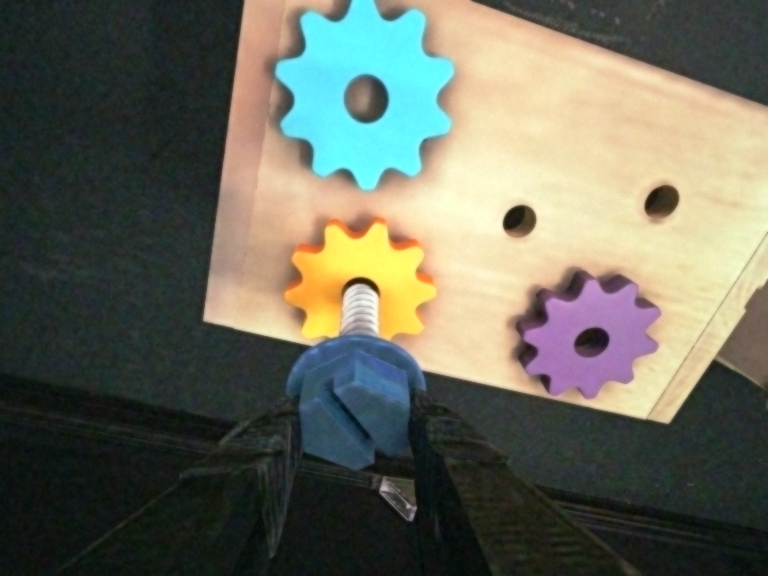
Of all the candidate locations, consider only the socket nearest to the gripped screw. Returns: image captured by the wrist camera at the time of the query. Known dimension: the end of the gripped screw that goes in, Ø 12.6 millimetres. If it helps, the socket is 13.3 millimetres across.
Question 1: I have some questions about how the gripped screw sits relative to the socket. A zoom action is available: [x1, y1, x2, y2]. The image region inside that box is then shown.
[310, 240, 460, 390]
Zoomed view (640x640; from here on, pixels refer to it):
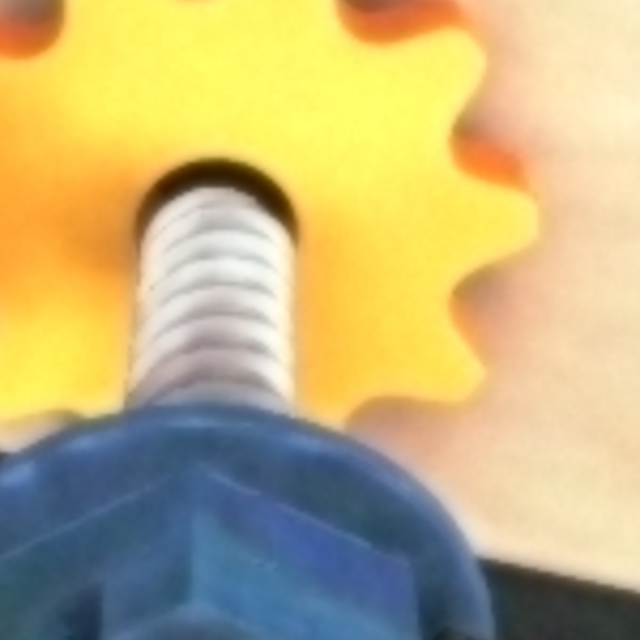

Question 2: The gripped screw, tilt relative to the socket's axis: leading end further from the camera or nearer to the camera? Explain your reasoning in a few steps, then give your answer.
Leading end at [210, 244]
30 mm back along its center line: [198, 469]
If it were straight, that would be at [201, 432]
The difference has a component of 38.0 px further from the camera
At about 13.09 px/mm, that's 38.0 / 13.09 = 2.9 mm
Its tail end leans asin(2.9 / 30) = 6° that way, so its leading end points nearer to the camera
Final answer: nearer

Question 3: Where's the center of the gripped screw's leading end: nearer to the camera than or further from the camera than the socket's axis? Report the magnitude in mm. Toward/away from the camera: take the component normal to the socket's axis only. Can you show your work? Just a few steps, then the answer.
Leading end at [210, 244], socket at [216, 235]
Gap along the axis ≈ 2.2 mm
Pushed straight in, it lands at [210, 233]
Its miss has a component of 1.4 px nearer to the camera
Scale that way ≈ 11.06 px/mm
Offset = 1.4 / 11.06 = 0.1 mm
Final answer: nearer, 0.1 mm

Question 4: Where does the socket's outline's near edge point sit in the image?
[219, 159]

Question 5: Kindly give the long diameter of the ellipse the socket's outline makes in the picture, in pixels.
162 px

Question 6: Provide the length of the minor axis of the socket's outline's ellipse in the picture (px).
148 px

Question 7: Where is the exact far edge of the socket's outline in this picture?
[212, 308]

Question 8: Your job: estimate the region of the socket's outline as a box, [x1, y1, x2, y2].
[135, 159, 296, 308]

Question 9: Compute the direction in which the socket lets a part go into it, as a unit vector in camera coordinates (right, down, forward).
[-0.04, -0.39, 0.92]

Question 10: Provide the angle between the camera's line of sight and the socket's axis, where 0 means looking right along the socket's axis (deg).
24°

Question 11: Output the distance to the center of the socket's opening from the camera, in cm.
14.6 cm

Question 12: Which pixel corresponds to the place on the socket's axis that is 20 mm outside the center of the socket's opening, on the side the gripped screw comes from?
[211, 348]

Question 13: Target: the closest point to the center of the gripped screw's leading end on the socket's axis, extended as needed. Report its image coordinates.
[215, 246]
